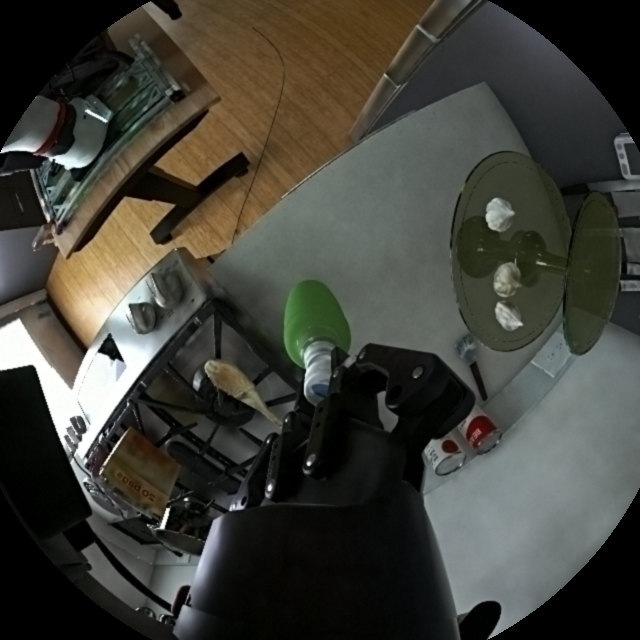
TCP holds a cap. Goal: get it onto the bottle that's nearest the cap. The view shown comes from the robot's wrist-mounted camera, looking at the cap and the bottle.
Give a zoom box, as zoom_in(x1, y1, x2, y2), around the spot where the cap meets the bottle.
zoom_in(280, 320, 380, 420)
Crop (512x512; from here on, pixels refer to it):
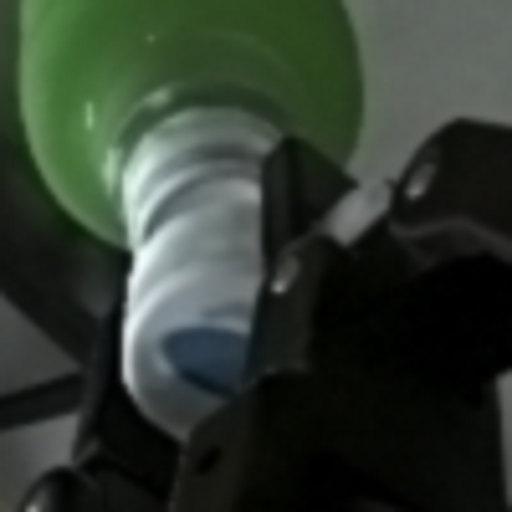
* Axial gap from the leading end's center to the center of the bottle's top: 18 mm
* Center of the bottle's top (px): (223, 247)
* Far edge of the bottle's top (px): (238, 317)
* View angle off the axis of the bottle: 31 degrees
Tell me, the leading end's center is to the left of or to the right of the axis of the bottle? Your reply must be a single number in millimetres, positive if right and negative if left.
1
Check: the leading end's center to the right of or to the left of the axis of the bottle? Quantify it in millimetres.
Right, 1 mm
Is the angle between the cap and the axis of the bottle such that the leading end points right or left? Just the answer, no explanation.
Right
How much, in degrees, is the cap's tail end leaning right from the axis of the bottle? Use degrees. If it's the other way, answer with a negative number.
-6
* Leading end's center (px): (238, 296)
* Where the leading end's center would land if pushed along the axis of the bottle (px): (224, 233)
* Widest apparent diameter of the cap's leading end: 219 px
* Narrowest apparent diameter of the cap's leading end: 184 px
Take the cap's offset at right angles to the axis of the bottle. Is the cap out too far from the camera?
No
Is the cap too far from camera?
No
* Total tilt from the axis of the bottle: 7 degrees
